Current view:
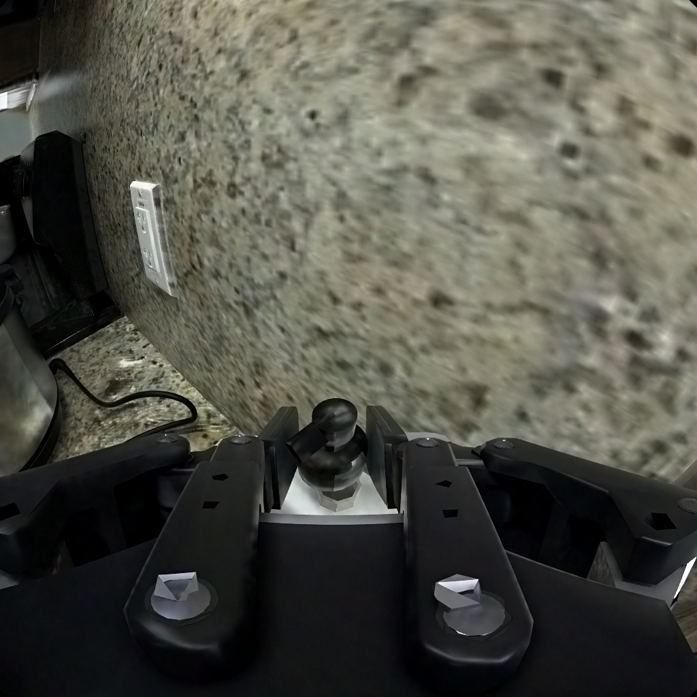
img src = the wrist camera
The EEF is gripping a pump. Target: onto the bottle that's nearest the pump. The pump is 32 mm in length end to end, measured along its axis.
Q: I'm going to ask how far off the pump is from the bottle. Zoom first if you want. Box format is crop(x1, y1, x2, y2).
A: crop(250, 370, 410, 530)
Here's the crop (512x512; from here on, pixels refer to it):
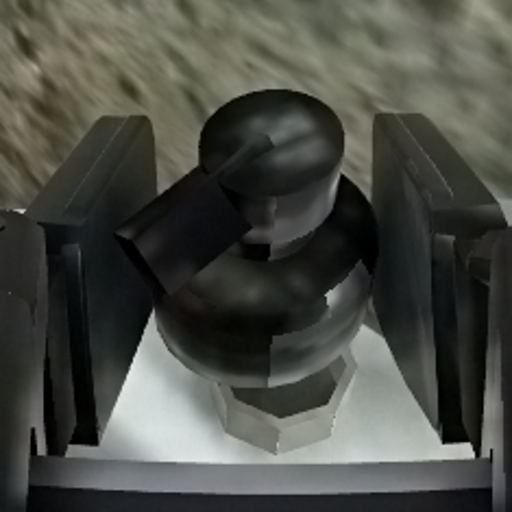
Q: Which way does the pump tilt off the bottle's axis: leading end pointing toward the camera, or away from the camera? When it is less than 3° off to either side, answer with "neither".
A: neither
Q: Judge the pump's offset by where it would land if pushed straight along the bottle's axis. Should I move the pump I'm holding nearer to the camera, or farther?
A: I should move it farther.
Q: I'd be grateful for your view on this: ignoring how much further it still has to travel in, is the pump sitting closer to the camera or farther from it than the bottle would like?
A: closer
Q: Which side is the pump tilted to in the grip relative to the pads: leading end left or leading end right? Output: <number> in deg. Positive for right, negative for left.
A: -2
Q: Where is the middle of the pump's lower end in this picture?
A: x=261, y=299
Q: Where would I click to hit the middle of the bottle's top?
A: x=282, y=361
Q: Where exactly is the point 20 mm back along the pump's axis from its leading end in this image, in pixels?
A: x=267, y=201
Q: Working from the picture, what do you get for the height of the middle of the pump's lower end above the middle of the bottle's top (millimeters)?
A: 19.1
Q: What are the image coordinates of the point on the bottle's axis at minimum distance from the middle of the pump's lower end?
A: x=293, y=288
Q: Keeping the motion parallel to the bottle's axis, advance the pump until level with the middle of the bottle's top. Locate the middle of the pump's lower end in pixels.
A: x=254, y=371
